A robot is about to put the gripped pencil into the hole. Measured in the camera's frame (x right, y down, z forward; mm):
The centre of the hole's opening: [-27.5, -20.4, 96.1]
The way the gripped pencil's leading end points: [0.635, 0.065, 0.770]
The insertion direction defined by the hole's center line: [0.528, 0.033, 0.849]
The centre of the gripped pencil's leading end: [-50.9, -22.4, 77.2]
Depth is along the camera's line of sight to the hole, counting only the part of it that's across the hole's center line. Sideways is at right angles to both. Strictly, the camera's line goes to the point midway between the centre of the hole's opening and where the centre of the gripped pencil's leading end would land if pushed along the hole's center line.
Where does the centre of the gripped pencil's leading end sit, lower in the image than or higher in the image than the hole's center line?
Lower
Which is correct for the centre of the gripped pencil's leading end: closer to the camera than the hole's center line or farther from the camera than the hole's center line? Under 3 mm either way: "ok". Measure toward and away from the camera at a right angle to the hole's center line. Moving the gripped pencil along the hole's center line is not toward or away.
Farther
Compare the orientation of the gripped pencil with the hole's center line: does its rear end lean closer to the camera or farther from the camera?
Farther
